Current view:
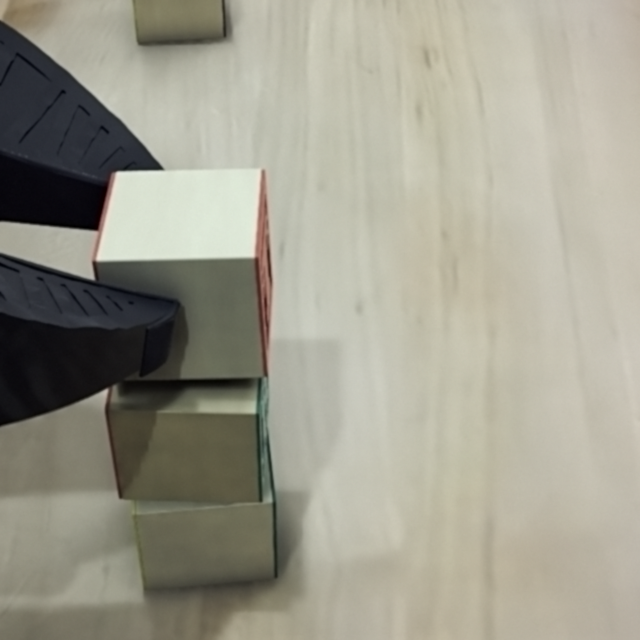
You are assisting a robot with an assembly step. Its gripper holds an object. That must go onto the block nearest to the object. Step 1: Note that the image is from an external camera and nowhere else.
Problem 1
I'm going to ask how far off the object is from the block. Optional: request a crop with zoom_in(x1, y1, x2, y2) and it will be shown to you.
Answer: zoom_in(20, 130, 370, 480)
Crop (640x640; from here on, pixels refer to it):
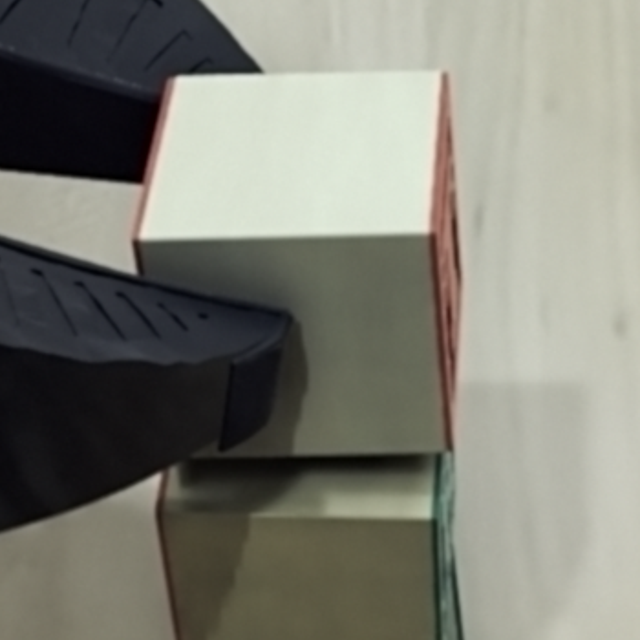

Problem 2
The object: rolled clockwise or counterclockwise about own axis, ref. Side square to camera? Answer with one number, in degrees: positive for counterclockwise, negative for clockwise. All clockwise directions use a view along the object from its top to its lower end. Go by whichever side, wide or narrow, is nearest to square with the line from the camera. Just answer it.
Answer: -9

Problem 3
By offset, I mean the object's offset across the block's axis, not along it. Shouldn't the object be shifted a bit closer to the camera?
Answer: Yes

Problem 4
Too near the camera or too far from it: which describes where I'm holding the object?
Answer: Too far from it.

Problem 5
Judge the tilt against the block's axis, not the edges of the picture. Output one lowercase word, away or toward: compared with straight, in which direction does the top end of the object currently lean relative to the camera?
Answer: away

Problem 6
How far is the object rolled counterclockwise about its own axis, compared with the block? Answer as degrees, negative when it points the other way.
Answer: 1

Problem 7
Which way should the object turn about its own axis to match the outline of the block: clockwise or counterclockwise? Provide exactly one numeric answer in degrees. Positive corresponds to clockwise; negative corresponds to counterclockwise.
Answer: 1

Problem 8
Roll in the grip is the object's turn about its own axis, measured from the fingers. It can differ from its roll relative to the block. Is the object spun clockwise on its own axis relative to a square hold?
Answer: yes

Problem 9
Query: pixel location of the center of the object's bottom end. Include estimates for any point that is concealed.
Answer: (322, 368)

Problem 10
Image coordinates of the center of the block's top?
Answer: (308, 413)

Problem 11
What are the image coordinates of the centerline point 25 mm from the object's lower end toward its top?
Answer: (300, 182)

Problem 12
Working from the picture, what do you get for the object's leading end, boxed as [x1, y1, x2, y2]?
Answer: [169, 283, 463, 459]

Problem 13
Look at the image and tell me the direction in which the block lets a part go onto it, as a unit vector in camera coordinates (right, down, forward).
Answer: [-0.01, 0.70, 0.72]

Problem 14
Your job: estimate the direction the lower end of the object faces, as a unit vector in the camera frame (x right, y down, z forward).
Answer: [0.03, 0.77, 0.63]

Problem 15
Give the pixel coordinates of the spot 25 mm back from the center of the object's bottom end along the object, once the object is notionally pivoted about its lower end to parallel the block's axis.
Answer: (308, 199)

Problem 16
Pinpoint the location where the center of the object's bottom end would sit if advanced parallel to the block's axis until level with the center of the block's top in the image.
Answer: (323, 387)

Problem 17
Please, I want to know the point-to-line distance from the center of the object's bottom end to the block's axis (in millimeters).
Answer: 4.2 mm
